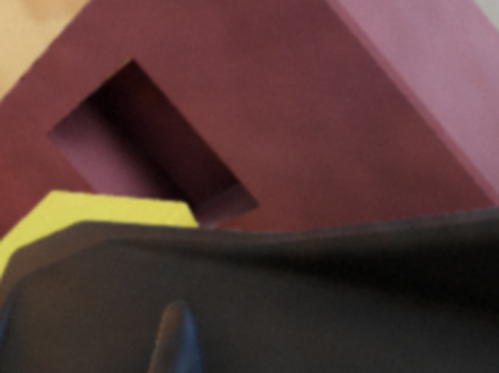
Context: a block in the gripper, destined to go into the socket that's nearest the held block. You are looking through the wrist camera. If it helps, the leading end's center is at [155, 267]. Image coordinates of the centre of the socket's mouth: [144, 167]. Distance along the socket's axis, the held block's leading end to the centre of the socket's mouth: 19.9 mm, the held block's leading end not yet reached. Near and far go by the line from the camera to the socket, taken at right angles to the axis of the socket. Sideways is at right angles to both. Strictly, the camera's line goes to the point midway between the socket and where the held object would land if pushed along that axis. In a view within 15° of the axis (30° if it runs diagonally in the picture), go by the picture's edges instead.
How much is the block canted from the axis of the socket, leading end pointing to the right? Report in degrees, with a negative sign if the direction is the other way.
0
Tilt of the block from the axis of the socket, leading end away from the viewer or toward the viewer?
Toward
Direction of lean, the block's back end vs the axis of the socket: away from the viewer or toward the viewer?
Away
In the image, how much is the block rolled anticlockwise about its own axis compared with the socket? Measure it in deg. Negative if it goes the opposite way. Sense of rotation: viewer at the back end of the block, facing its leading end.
-24
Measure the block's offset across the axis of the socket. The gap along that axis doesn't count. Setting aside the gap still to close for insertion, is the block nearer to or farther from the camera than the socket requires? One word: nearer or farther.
nearer
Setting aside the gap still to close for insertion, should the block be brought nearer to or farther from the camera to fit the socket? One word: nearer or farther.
farther
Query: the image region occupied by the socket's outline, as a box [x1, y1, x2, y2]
[45, 56, 261, 257]
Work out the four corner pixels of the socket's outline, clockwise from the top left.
[45, 134], [131, 56], [261, 205], [154, 257]
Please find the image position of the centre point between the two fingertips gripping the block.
[103, 314]
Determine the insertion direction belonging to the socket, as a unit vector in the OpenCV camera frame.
[0.53, -0.55, 0.64]
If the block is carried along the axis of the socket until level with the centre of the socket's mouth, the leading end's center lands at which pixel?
[216, 191]
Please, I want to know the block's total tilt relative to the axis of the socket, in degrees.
7°
